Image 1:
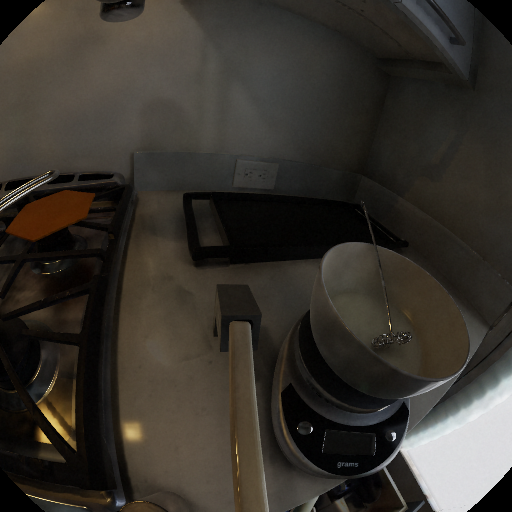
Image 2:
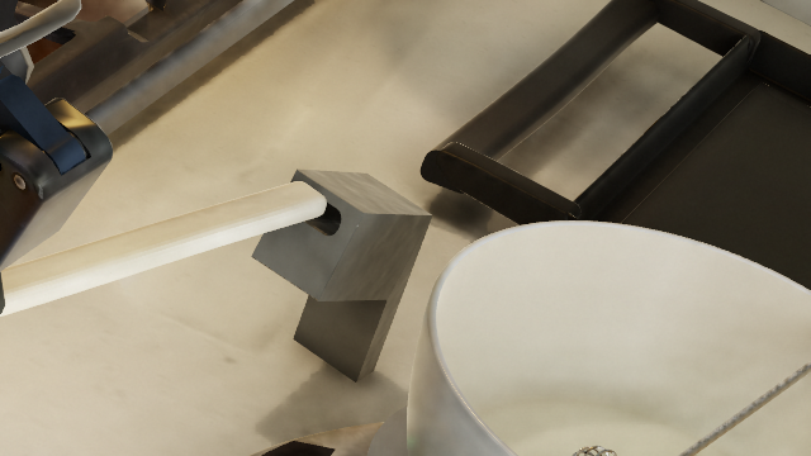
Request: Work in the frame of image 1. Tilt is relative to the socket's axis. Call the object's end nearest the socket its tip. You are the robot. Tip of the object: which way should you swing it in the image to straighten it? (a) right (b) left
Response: b

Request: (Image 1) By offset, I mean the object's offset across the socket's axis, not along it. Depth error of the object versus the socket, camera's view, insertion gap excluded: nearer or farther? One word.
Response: nearer

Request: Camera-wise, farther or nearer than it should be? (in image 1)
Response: Nearer

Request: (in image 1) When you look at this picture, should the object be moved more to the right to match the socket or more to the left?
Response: right

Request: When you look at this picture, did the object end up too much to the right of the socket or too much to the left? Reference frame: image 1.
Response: left

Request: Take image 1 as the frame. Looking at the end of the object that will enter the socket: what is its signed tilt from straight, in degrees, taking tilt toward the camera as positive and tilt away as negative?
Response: 16°

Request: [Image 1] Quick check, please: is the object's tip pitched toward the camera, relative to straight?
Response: Yes

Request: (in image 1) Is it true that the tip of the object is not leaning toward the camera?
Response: No
